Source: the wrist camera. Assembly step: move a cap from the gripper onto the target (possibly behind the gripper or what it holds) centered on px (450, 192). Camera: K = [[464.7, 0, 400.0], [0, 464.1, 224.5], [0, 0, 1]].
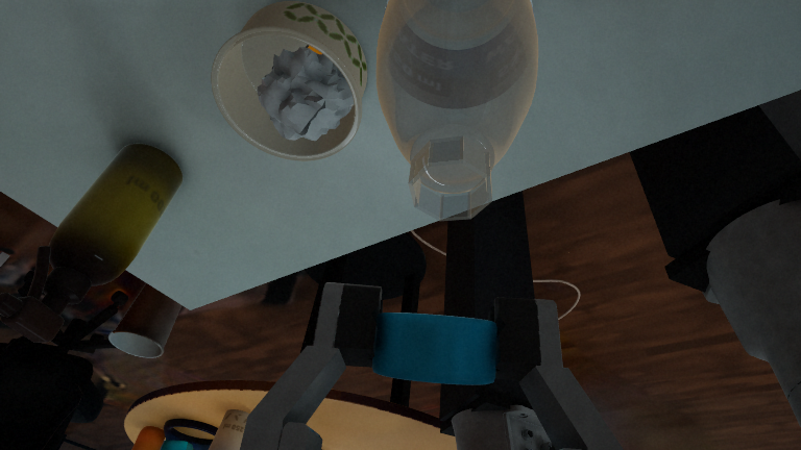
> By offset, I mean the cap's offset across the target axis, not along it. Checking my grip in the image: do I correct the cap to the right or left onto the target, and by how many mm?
Right, 2.2 mm
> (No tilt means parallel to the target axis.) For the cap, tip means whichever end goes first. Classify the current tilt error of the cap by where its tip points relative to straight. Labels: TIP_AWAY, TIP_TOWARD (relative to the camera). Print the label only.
TIP_TOWARD
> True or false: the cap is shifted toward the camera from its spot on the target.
False
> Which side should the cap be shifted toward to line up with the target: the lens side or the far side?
the lens side
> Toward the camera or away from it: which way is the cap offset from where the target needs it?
Away
